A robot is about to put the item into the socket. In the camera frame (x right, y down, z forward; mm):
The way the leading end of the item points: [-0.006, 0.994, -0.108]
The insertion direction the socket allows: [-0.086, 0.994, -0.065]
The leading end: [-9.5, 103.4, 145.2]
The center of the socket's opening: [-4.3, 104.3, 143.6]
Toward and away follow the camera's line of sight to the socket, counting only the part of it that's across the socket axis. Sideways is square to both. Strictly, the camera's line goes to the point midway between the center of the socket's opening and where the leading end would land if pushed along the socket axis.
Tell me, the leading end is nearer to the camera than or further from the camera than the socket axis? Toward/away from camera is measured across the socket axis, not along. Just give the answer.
Further
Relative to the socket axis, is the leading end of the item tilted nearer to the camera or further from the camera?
Nearer
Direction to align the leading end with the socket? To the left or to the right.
Right
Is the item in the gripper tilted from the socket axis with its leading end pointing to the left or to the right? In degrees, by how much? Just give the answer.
Right, 5°
